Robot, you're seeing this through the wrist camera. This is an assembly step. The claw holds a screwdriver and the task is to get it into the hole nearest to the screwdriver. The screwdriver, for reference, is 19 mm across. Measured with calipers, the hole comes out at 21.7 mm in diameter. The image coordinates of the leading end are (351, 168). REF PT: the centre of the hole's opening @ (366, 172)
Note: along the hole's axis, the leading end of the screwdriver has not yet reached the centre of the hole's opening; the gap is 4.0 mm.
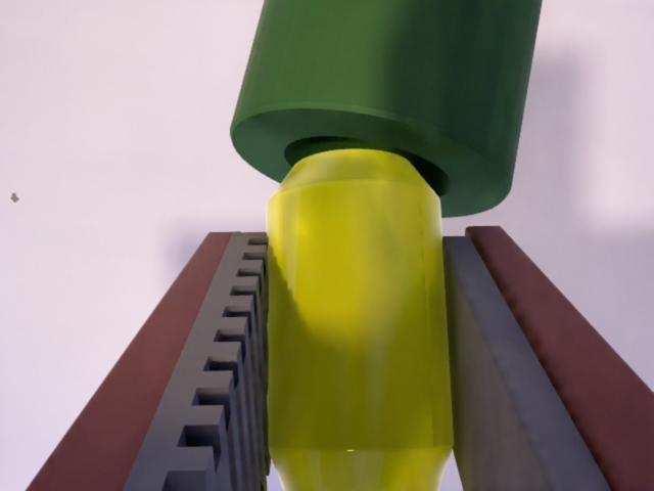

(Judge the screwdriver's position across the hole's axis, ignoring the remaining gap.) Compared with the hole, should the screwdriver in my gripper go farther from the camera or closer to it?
It should go farther from the camera.
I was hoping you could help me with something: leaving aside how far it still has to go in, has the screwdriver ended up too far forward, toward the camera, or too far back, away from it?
forward
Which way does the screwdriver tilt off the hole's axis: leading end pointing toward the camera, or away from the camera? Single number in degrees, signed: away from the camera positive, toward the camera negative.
0.8
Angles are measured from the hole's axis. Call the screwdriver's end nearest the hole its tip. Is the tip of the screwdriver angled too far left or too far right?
Too far left
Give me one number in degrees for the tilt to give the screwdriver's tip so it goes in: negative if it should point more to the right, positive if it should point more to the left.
-13.8°
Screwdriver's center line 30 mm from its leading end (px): (361, 453)
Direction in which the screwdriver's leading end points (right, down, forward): [-0.03, -0.97, 0.23]
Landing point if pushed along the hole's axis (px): (358, 135)
